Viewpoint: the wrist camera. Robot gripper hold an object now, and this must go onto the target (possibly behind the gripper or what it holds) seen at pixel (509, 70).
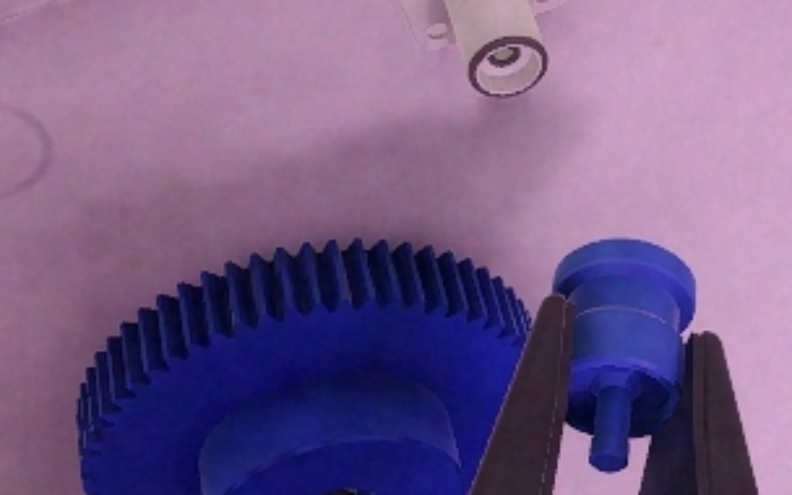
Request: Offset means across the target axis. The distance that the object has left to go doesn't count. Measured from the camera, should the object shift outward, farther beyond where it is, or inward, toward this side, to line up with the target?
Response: Inward
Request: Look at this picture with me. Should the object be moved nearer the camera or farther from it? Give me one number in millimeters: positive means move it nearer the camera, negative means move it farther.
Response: +17.3 mm
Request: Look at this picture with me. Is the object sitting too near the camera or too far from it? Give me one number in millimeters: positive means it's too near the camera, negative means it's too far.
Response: -17.3 mm
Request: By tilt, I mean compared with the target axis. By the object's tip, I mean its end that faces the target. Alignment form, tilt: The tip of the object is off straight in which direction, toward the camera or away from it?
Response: The tip is off straight by 7° away from the camera.
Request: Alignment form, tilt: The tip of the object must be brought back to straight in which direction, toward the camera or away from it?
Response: The tip must be brought back 7° toward the camera.
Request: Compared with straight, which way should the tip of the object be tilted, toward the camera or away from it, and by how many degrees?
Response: Toward the camera, 7°
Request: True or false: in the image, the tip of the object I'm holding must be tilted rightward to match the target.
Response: False
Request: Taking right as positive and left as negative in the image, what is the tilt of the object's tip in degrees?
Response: 19°
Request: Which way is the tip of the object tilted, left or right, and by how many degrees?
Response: Right, 19 degrees
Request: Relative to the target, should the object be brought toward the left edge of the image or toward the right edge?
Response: It should be brought toward the left edge.
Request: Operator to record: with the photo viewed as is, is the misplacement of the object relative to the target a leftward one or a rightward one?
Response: Rightward
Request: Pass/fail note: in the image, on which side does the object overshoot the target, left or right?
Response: Right
